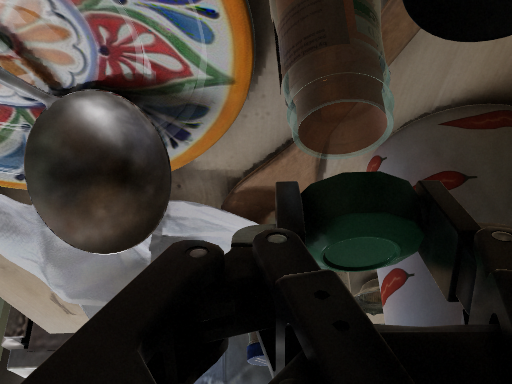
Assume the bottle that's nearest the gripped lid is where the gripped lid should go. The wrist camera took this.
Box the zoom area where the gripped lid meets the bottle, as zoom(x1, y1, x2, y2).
zoom(240, 60, 460, 280)
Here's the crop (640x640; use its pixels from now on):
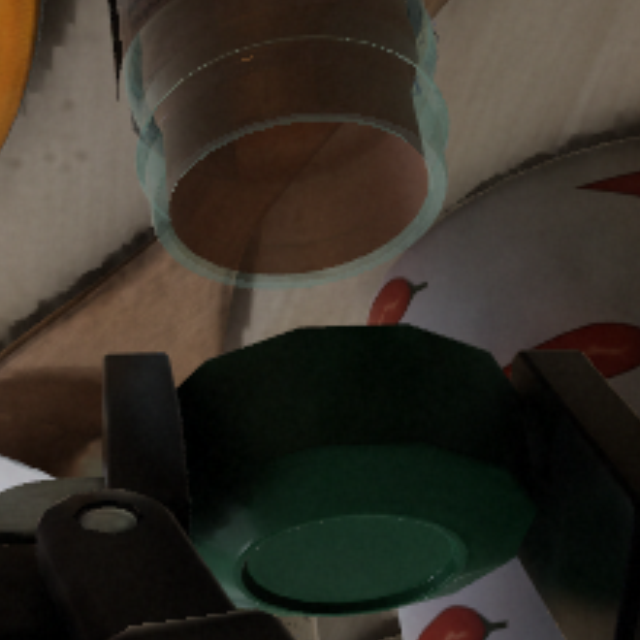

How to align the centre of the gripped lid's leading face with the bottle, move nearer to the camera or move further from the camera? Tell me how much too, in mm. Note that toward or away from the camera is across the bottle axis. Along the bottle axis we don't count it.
nearer, 6.0 mm

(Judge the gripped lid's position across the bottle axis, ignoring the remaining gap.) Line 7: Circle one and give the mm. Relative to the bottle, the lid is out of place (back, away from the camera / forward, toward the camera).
Back, away from the camera, 6.0 mm

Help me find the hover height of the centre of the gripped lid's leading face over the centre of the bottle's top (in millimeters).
26.4 mm

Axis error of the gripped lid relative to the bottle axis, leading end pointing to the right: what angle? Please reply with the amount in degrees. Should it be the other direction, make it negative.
+1

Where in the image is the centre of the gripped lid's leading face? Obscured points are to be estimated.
(330, 427)

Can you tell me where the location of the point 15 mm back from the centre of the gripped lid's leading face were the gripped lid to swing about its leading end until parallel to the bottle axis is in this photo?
(348, 550)

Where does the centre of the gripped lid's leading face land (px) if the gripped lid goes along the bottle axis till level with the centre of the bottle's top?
(303, 237)

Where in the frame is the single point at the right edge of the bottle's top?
(451, 183)

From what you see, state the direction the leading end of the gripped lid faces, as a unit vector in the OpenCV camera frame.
[-0.01, -0.83, 0.55]

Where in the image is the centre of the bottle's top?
(298, 208)

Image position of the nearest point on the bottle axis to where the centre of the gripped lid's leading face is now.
(326, 402)

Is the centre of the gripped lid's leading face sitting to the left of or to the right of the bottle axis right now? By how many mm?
right, 0.1 mm

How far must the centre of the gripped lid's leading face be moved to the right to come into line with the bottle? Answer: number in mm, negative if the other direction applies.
-0.1

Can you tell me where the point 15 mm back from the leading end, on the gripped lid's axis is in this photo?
(346, 547)

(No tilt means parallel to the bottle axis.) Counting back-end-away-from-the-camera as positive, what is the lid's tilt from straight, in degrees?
-3 degrees

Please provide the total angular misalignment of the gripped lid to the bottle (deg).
3°
